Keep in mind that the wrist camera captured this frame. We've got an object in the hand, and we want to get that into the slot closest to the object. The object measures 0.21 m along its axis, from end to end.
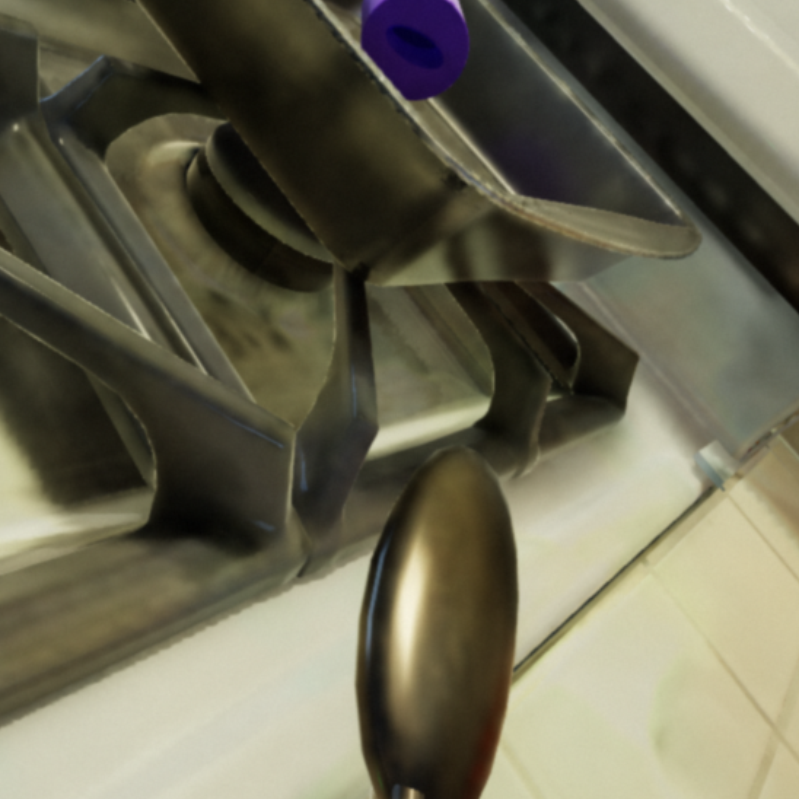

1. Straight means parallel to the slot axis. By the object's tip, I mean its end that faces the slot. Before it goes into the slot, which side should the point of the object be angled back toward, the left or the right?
It should be angled back toward the left.
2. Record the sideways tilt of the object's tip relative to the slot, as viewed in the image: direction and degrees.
Right, 13°
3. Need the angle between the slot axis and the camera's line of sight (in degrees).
17
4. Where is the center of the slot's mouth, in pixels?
(415, 47)
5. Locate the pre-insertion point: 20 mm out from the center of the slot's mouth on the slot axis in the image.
(418, 67)
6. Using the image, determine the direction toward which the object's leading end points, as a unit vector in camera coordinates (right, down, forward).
[0.19, -0.63, 0.76]
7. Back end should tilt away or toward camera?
away
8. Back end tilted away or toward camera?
toward
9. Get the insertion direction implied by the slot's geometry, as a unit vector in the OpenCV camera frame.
[-0.04, -0.64, 0.77]
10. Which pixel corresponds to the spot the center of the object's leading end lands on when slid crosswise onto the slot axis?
(473, 451)
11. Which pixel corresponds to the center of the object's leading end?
(471, 450)
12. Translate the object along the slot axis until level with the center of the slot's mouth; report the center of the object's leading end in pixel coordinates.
(414, 46)
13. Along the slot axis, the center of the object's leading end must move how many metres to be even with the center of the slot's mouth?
0.1984 m
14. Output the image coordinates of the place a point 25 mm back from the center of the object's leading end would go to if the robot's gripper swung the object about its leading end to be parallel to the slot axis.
(490, 580)
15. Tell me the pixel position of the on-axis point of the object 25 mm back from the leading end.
(447, 578)
